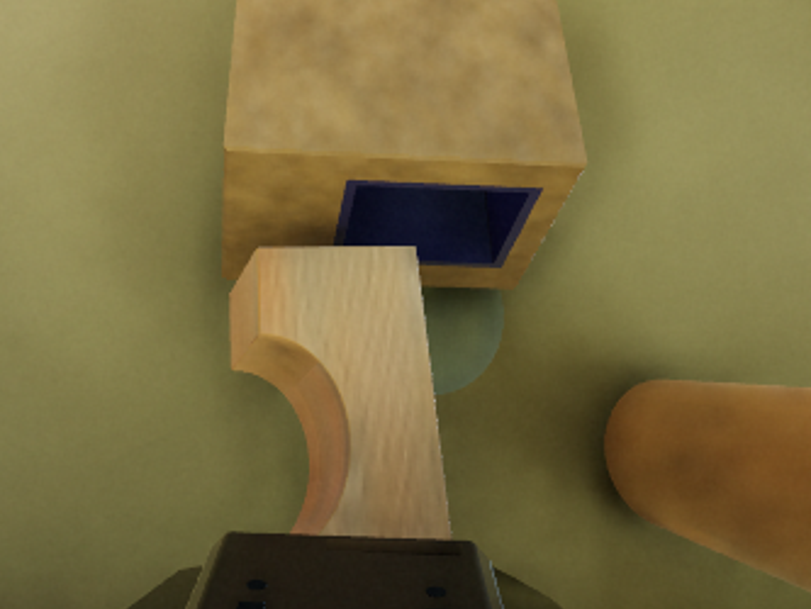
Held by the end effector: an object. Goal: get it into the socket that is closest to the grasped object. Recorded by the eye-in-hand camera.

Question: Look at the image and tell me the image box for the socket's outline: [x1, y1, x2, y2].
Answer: [340, 185, 530, 263]
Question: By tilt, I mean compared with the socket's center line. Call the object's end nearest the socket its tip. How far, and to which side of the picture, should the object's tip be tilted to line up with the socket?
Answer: 5° to the right
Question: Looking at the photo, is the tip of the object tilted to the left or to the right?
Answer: To the left.
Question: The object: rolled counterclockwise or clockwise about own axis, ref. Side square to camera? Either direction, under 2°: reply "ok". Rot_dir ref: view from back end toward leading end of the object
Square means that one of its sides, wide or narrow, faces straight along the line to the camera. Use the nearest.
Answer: clockwise
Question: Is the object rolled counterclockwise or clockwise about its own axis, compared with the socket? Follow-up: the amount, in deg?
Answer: clockwise, 9°
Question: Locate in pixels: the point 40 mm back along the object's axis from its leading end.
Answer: (336, 519)
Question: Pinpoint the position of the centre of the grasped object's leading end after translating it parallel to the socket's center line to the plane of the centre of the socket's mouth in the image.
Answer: (319, 228)
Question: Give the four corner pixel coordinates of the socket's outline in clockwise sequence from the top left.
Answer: (356, 185), (530, 192), (493, 263), (340, 257)
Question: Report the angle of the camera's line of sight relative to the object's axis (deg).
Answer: 75°
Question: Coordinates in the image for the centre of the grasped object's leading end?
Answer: (319, 269)
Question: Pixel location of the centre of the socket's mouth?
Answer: (429, 227)
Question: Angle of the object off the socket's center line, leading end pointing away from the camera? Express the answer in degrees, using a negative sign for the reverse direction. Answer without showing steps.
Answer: -8
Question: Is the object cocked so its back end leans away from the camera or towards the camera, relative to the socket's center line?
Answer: away
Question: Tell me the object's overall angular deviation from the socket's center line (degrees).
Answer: 9°
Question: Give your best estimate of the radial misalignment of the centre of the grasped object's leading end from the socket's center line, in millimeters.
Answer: 21.2 mm
